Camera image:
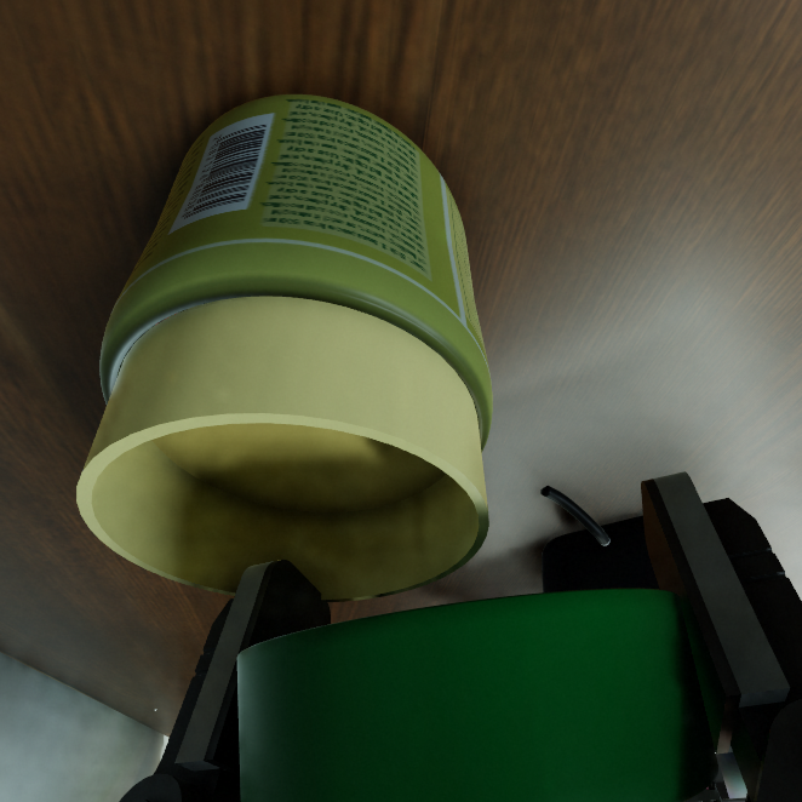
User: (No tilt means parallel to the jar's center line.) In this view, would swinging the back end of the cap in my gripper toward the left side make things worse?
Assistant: No
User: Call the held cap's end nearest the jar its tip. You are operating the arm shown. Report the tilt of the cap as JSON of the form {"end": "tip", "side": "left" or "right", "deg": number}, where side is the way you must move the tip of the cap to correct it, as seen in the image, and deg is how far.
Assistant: {"end": "tip", "side": "right", "deg": 5}
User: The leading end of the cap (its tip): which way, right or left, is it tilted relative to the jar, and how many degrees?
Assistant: Left, 5°
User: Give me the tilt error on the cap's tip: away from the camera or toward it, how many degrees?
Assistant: Toward the camera, 10°
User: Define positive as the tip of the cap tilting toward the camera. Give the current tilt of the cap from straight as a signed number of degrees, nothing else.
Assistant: 10
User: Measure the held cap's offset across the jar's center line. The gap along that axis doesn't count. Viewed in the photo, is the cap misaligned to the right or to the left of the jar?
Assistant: Right
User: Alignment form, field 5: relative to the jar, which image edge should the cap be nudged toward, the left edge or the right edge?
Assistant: Left edge
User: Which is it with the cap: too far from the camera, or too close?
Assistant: Too far from the camera, 5.4 mm.
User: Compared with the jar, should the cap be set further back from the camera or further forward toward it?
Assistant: Further forward
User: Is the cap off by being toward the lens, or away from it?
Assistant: Away from the lens, 5.4 mm.
